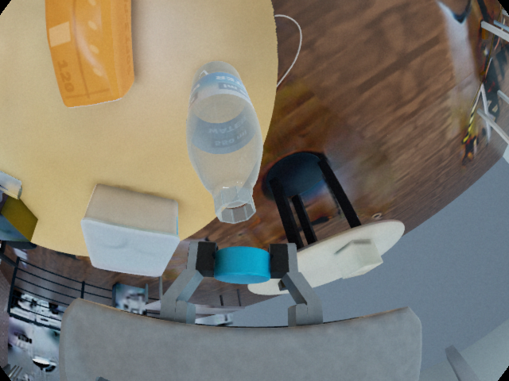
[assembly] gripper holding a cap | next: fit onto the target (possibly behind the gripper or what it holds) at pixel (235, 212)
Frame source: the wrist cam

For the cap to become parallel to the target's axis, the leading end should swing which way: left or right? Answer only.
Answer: Left
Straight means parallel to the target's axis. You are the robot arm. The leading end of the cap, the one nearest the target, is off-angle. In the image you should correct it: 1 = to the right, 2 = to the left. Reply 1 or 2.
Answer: 2
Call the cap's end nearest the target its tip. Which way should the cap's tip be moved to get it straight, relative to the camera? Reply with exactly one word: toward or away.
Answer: away
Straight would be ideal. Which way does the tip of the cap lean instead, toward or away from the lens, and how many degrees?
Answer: Toward the lens, 5°
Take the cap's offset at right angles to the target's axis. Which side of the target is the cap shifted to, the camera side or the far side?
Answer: The far side, 4.1 mm.
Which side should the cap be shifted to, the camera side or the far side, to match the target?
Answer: The camera side, 4.1 mm.
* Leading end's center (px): (242, 254)
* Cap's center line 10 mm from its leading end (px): (242, 271)
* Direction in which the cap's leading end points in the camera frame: [0.01, -0.83, 0.56]
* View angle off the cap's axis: 73 deg
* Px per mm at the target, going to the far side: 0.9
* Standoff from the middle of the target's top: 26.3 mm
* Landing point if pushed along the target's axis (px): (235, 216)
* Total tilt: 13 deg
